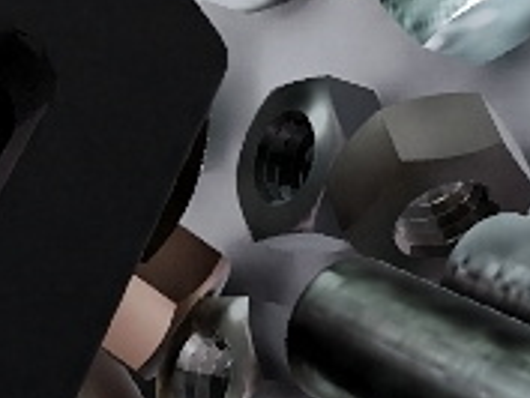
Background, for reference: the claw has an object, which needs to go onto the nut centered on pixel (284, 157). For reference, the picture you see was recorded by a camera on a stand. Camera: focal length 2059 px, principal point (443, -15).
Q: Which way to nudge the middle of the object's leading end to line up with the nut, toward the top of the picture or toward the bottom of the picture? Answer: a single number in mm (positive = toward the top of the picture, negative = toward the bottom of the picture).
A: 2.0
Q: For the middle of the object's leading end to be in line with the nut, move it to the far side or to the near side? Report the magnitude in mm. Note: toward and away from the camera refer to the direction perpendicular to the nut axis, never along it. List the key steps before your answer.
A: Leading end at (158, 149), nut at (284, 157)
Gap along the axis ≈ 15.9 mm
Pushed straight on, it lands at (331, 197)
Its miss has a component of 56.7 px to the near side
Scale that way ≈ 7.74 px/mm
Offset = 56.7 / 7.74 = 7.3 mm
Answer: 7.3 mm to the far side
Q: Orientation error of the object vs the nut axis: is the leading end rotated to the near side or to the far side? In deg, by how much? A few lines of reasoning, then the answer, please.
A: Leading end at (158, 149)
10 mm back along its center line: (27, 122)
If it were straight, that would be at (36, 115)
The difference has a component of 7.3 px to the far side
At about 7.2 px/mm, that's 7.3 / 7.2 = 1.0 mm
Its tail end leans asin(1.0 / 10) = 6° that way, so its leading end points to the near side
Answer: 6° to the near side
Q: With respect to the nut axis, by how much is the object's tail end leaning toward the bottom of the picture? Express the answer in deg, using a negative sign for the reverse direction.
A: 4
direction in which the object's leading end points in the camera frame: [0.81, 0.22, 0.54]
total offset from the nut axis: 7.6 mm
